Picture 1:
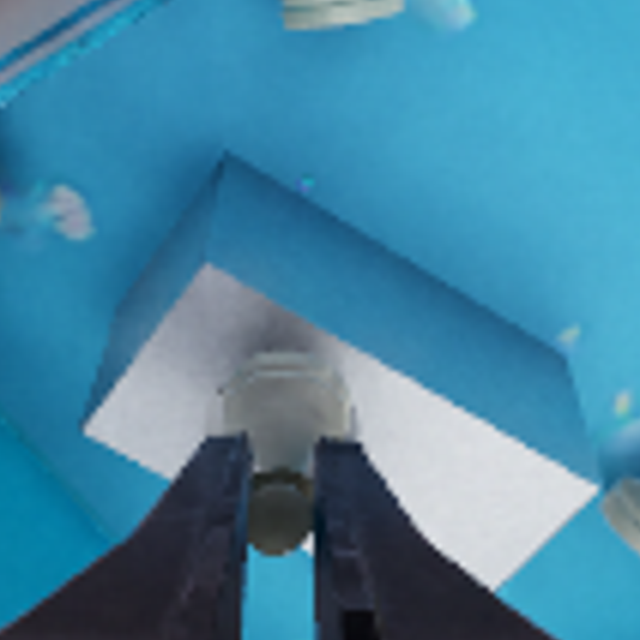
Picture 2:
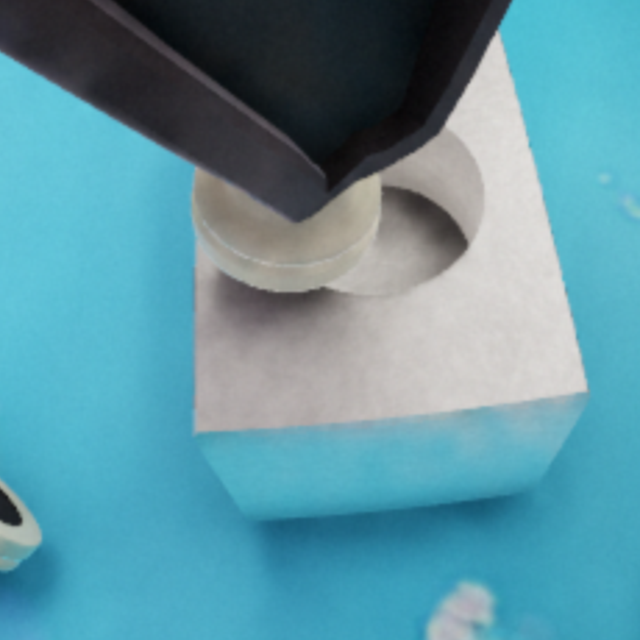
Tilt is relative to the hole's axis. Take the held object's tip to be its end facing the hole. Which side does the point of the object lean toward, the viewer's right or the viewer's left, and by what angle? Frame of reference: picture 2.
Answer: The viewer's left, 9°

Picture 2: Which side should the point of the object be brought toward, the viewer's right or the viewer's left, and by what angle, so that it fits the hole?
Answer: The viewer's right, 9°

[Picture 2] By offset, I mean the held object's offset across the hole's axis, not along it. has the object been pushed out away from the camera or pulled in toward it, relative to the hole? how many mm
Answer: pulled in toward the camera, 4.0 mm

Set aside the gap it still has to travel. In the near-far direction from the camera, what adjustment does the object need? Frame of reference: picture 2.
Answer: Move it farther from the camera.

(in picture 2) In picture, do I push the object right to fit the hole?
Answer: Yes

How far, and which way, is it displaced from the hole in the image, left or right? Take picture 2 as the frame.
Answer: 8.1 mm left

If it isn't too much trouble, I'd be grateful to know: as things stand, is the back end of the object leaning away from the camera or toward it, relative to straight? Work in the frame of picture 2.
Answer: Away
